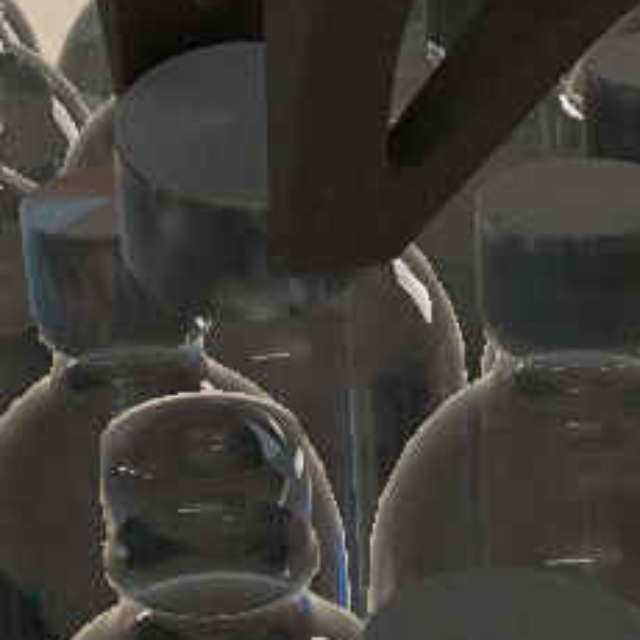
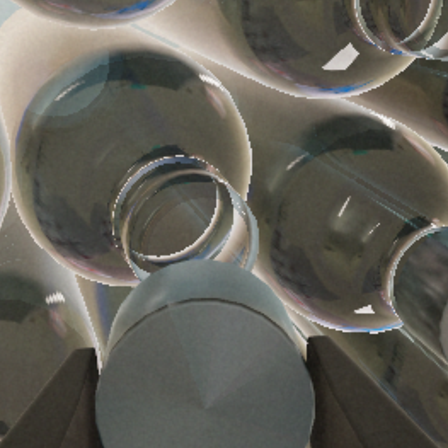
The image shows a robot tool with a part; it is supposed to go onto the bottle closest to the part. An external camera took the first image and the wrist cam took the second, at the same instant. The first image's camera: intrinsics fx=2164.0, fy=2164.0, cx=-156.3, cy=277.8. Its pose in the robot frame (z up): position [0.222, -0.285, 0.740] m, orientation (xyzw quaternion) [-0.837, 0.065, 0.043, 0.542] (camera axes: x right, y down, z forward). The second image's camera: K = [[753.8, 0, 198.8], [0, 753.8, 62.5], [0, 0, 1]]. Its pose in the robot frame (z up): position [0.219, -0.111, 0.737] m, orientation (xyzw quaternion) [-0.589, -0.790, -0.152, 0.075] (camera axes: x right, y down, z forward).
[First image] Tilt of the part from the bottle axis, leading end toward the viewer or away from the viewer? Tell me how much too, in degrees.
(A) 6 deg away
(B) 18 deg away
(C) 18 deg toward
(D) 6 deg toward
B

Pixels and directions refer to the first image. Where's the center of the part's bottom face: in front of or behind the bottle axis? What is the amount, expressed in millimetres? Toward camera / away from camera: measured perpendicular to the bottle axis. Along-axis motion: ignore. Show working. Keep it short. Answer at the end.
The first image: leading end at [245, 235], bottle at [200, 438]
The second image: leading end at [202, 352], bottle at [199, 249]
Let g be the gap along the axis, d the offset away from the first image's camera, and s the offset to the right in the first image
s ≈ 7.0 mm
In the first image it looks 22.4 mm out along the axis: 0.87 g + 0.49 d - 0.01 s = 22.4
In the second image it looks 11.9 mm out along the axis: 0.48 g + 0.79 d + 0.39 s = 11.9
Solving: g = 29.3 mm, d = -6.2 mm
Answer: 6.2 mm in front
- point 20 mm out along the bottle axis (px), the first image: [188, 289]
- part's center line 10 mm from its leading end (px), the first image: [243, 167]
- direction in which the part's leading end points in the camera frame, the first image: [0.15, 0.73, 0.66]
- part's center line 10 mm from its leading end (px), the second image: [203, 383]
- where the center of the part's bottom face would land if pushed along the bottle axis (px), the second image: [154, 271]
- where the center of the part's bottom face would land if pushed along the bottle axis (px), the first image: [261, 459]
